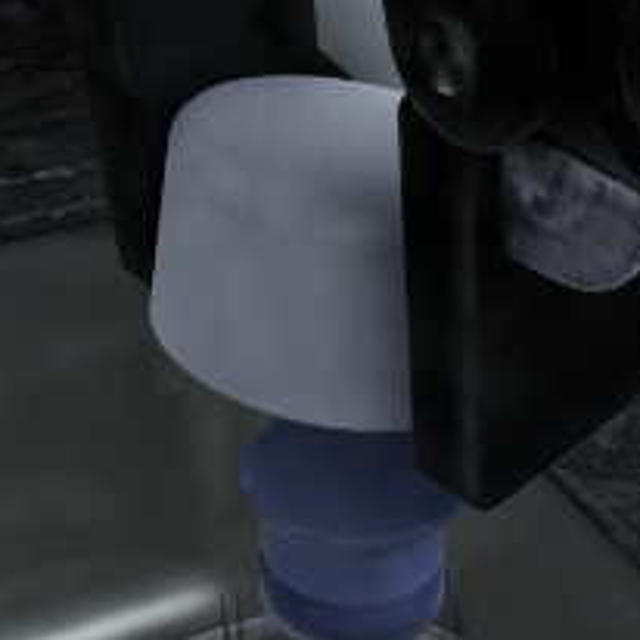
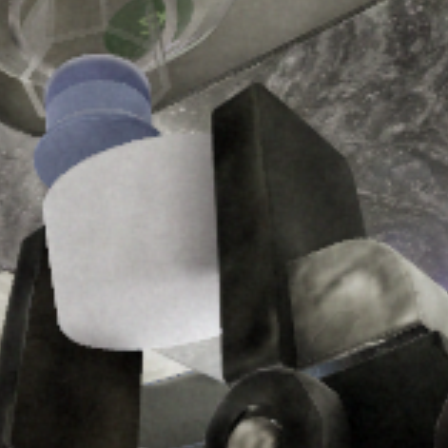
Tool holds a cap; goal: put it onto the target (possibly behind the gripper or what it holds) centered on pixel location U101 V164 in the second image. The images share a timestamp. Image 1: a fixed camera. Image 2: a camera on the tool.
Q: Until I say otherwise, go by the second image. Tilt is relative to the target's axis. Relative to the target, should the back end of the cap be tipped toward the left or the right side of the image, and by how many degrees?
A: Toward the left side, 4 degrees
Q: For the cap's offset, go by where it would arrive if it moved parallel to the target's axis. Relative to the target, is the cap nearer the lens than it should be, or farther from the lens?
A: Nearer
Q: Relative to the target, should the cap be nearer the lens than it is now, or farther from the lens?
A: Farther
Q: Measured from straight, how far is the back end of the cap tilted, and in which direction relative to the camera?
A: 8°, away from the camera
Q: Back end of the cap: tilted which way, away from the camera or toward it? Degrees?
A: Away from the camera, 8°
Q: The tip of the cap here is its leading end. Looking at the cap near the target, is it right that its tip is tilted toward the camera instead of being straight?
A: Yes
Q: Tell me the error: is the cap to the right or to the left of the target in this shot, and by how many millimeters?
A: To the right, 7.6 millimeters
